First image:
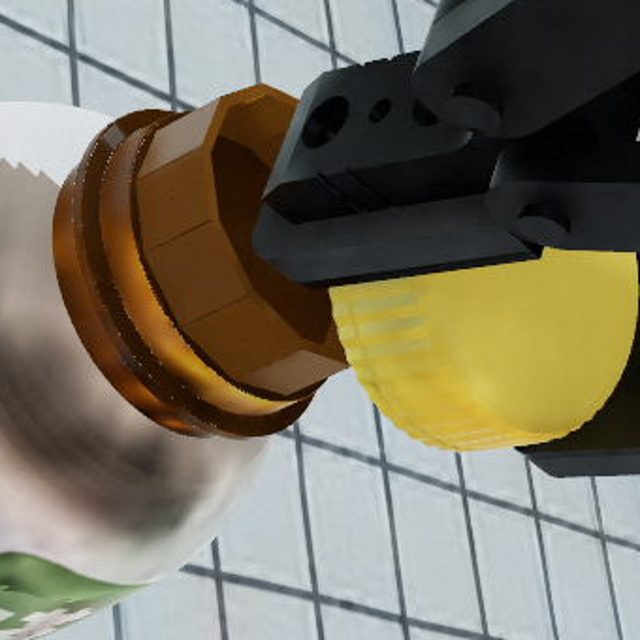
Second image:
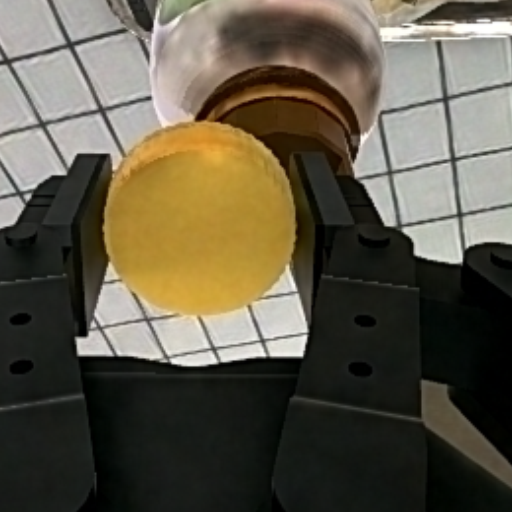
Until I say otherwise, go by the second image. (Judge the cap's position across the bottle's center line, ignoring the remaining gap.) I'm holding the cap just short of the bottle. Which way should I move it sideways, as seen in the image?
Right.
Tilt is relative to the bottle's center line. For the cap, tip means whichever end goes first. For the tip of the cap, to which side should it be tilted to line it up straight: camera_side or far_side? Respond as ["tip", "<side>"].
["tip", "camera_side"]
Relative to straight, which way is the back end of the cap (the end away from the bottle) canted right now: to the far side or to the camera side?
Camera side
